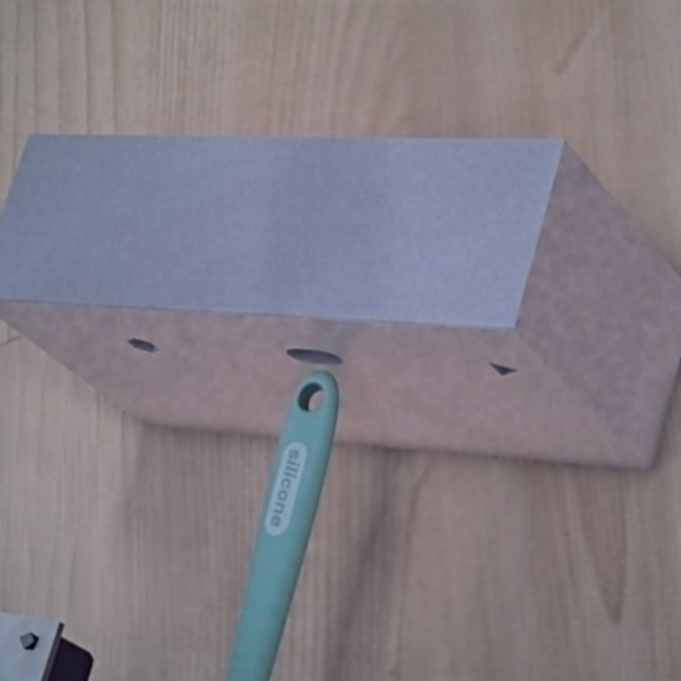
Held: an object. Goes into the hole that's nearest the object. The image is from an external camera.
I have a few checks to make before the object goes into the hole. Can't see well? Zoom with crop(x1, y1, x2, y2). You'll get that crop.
crop(160, 320, 440, 600)
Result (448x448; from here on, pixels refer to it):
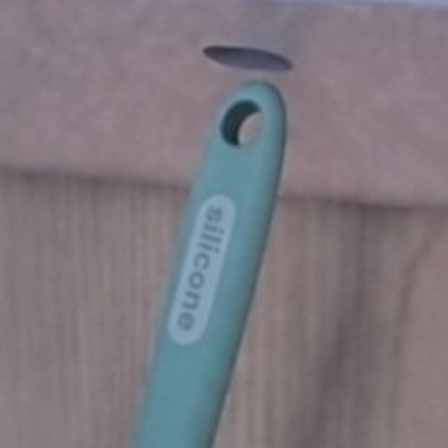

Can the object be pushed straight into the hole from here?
No. Tilt the object's back end 3° left and 5° towards the camera, pivoting on its leading end. Move the object 0.32 cm left and 0.11 cm towards the camera. Then push it straight in.
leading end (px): (262, 81)
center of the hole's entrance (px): (247, 58)
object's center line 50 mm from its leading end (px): (187, 385)
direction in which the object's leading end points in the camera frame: [0.23, -0.94, 0.25]
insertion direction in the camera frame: [0.27, -0.91, 0.33]
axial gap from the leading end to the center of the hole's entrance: 0.26 cm
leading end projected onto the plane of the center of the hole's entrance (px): (266, 66)
